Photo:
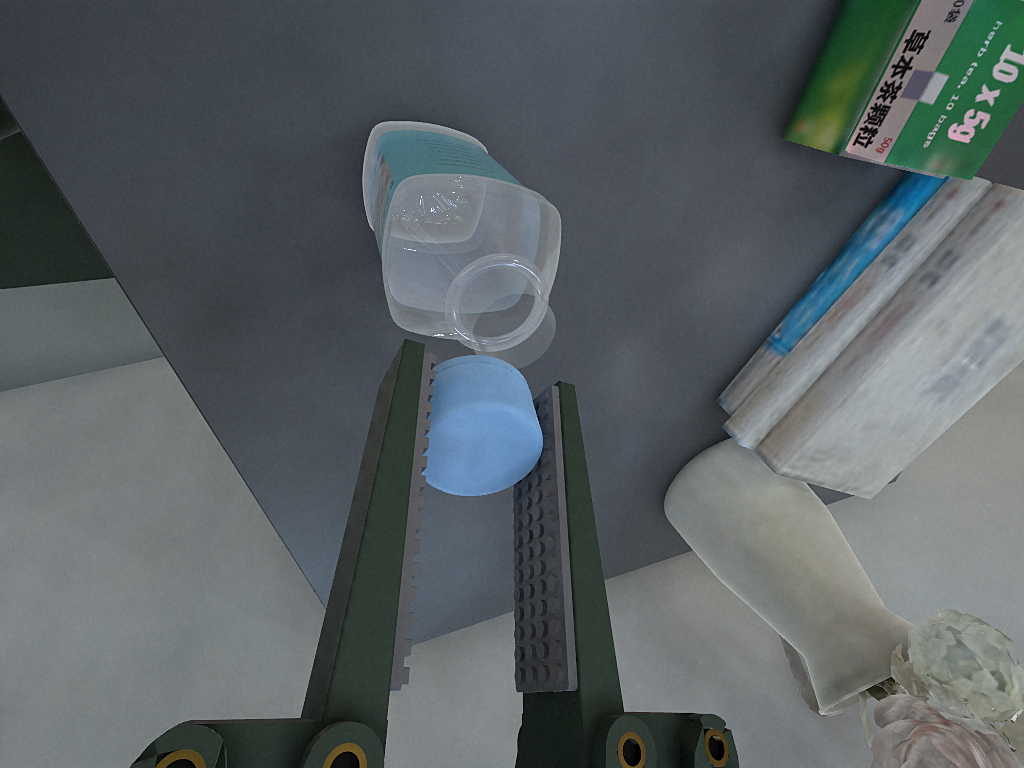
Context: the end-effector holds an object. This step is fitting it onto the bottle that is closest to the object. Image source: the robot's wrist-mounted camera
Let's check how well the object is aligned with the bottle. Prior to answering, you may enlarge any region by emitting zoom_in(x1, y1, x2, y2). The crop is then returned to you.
zoom_in(260, 200, 660, 600)
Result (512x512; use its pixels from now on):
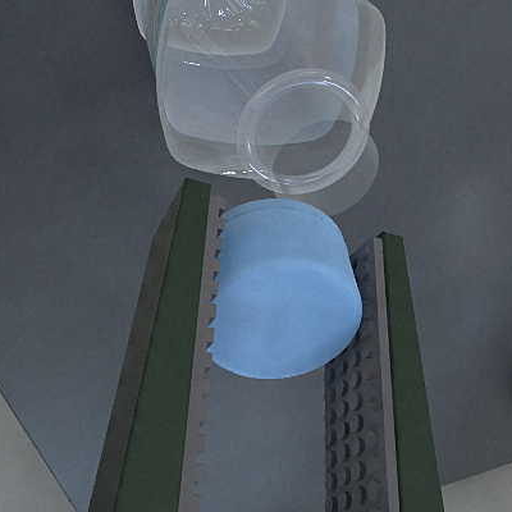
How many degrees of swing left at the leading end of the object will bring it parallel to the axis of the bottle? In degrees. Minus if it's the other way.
7
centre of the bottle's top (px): x=305, y=136
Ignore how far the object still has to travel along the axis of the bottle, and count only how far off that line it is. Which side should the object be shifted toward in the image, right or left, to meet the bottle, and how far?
Right, 19.1 mm
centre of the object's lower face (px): x=269, y=260
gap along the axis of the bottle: 33.7 mm
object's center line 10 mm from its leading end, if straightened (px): x=281, y=291
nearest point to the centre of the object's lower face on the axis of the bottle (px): x=350, y=212
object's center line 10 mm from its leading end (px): x=275, y=293
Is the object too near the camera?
No
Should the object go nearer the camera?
Yes
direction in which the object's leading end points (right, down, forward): [-0.17, -0.61, 0.77]
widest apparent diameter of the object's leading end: 154 px
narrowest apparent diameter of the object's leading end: 117 px
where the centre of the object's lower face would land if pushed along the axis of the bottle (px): x=237, y=177
